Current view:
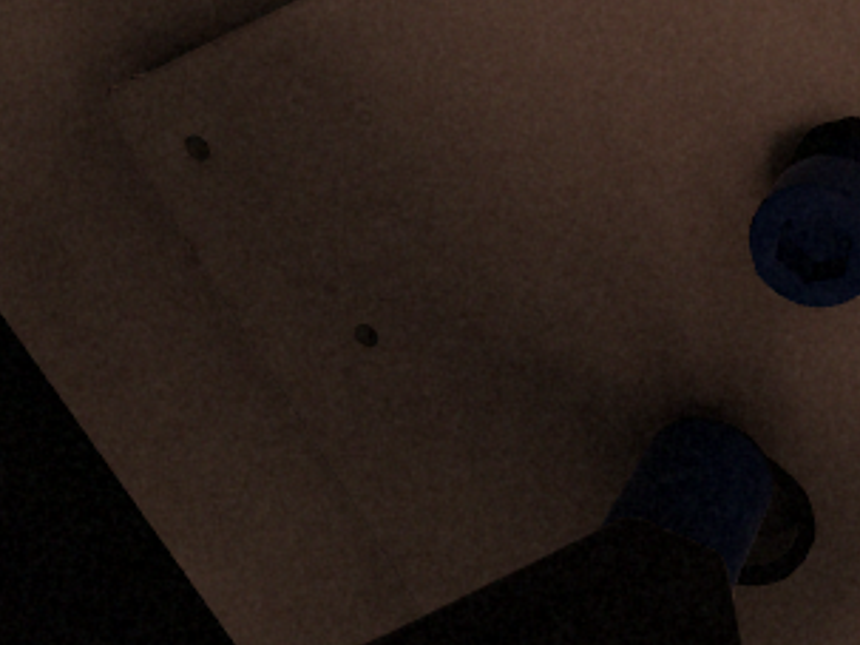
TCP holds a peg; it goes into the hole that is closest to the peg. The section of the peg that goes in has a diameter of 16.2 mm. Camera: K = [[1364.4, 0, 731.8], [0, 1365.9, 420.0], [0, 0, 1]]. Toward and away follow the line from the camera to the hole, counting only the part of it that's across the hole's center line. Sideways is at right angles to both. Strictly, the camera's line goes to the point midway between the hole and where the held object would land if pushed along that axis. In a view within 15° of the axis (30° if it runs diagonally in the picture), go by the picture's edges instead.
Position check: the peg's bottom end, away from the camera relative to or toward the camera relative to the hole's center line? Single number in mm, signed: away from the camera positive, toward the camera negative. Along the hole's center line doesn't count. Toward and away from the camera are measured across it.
-8
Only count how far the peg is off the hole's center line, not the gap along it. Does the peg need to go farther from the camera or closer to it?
Farther from the camera, by 8 mm.
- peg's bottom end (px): (710, 472)
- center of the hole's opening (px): (732, 516)
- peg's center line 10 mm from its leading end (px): (685, 519)
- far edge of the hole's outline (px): (707, 561)
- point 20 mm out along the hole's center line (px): (682, 615)
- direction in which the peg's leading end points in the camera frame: [0.27, -0.51, 0.82]
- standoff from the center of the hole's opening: 5 mm
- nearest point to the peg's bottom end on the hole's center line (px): (720, 538)
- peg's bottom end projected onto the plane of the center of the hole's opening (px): (722, 451)
